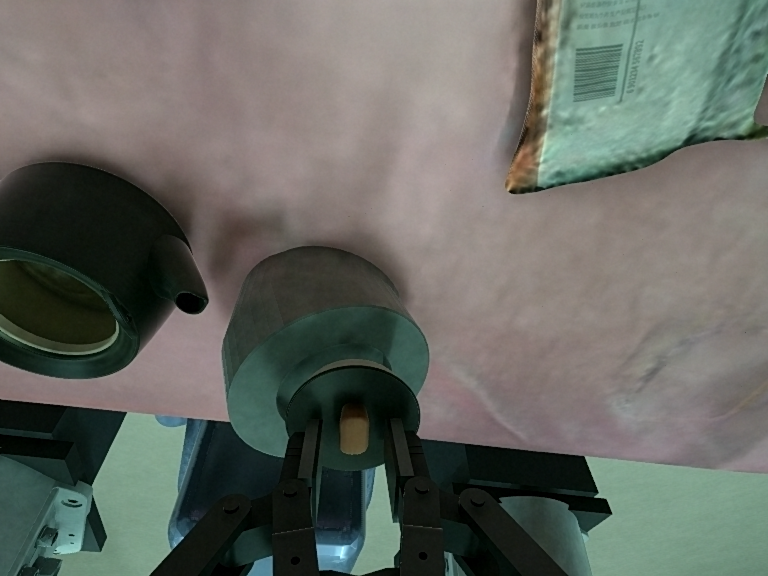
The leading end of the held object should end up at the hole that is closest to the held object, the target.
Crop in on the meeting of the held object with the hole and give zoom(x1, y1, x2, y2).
zoom(250, 280, 490, 520)
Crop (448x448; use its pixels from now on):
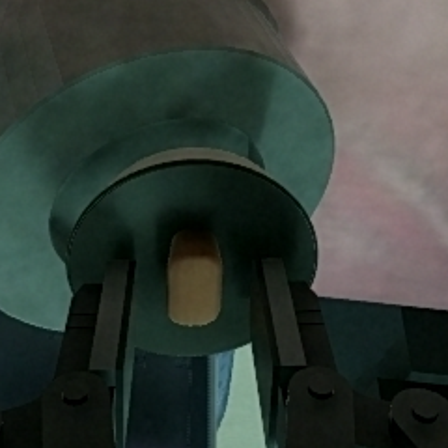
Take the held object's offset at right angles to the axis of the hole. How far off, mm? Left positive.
-5.2 mm
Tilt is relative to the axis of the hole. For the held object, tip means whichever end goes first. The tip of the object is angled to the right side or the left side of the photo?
It is angled to the right side.
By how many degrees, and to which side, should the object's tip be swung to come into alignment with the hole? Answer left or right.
14 degrees, left
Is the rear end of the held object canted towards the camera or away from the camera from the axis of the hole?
towards
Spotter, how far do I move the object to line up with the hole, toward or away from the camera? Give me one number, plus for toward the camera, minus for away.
-7.3 mm
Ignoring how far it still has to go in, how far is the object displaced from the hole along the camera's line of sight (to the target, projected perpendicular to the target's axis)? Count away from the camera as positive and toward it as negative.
-7.3 mm
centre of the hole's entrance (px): [161, 205]
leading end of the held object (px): [192, 228]
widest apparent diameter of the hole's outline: 227 px
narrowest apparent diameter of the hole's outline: 147 px
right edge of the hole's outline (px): [263, 160]
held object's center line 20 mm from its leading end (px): [194, 285]
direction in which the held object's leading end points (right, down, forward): [-0.08, -0.43, 0.90]
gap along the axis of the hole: 17.3 mm
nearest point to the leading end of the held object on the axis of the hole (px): [180, 253]
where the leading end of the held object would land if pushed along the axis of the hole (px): [172, 180]
